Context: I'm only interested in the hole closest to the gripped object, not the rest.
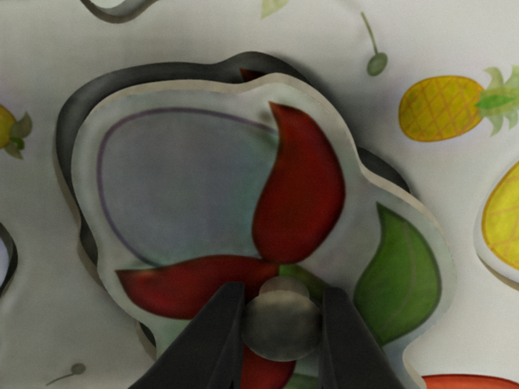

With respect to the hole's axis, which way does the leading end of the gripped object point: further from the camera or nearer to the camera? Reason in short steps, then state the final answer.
Leading end at (279, 264)
10 mm back along its center line: (275, 303)
If it were straight, that would be at (287, 304)
The difference has a component of 2.5 px nearer to the camera
At about 4.98 px/mm, that's 2.5 / 4.98 = 0.5 mm
Its rear end leans asin(0.5 / 10) = 3° that way, so its leading end points further from the camera
Answer: further
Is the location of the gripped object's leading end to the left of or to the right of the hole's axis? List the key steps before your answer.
Leading end at (279, 264), hole at (254, 238)
Gap along the axis ≈ 8.1 mm
Pushed straight in, it lands at (273, 235)
Its miss has a component of 18.8 px to the right
Scale that way ≈ 5.74 px/mm
Offset = 18.8 / 5.74 = 3.3 mm
Answer: right
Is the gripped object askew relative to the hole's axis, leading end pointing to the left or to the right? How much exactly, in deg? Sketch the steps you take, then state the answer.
Leading end at (279, 264)
10 mm back along its center line: (275, 303)
If it were straight, that would be at (287, 304)
The difference has a component of 11.4 px to the left
At about 6.55 px/mm, that's 11.4 / 6.55 = 1.7 mm
Its rear end leans asin(1.7 / 10) = 10° that way, so its leading end points to the right
Answer: right, 10°
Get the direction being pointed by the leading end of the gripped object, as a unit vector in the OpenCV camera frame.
[0.00, -0.45, 0.89]
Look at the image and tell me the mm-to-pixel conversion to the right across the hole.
5.8
